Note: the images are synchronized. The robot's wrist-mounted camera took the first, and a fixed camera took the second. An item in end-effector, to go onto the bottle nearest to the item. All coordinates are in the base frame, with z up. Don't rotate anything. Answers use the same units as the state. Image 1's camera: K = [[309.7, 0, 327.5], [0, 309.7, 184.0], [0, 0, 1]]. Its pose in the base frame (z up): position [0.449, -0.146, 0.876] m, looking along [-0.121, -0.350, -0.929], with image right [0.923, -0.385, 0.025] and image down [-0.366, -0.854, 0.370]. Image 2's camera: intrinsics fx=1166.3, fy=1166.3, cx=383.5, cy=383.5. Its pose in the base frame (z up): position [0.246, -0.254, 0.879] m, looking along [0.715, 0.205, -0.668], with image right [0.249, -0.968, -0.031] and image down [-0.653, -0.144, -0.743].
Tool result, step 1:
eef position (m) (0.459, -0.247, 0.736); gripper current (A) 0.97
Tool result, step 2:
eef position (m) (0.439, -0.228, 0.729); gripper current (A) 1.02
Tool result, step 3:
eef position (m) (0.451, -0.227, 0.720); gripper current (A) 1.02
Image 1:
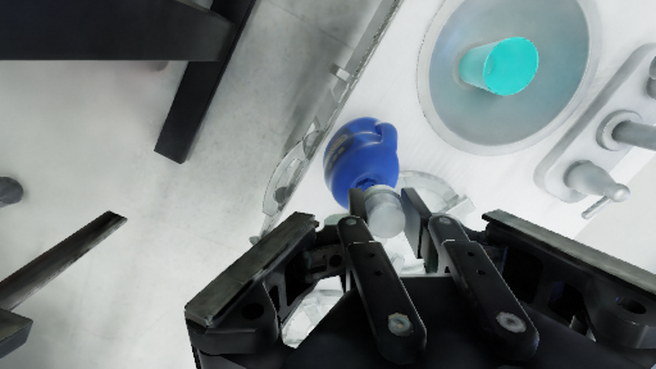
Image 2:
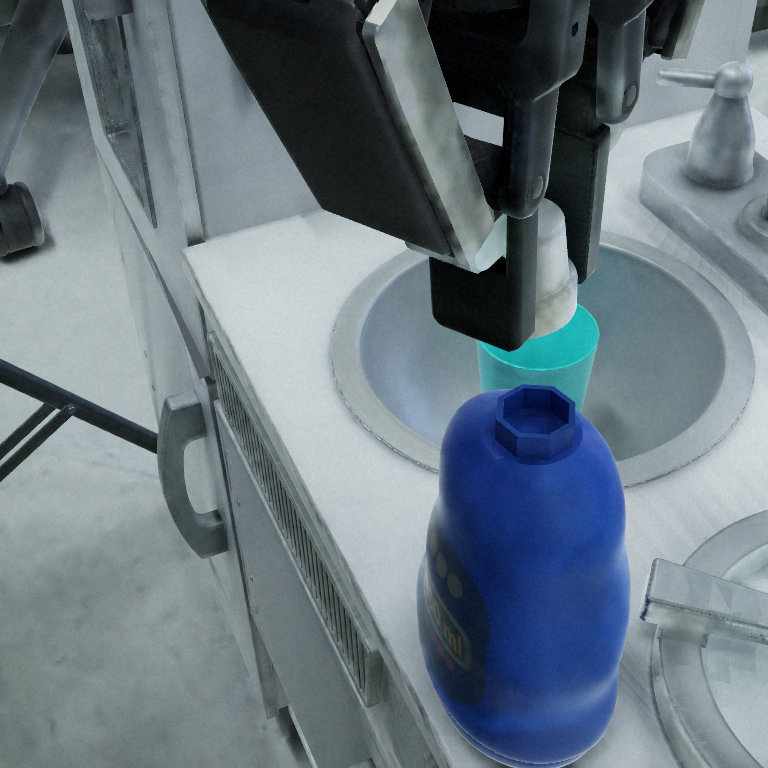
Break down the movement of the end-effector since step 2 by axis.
(0.012, 0.001, -0.009)
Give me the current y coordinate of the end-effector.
-0.227 m
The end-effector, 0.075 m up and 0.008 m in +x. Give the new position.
(0.459, -0.227, 0.795)
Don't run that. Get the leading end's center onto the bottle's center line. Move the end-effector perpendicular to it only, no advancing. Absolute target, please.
(0.447, -0.233, 0.720)
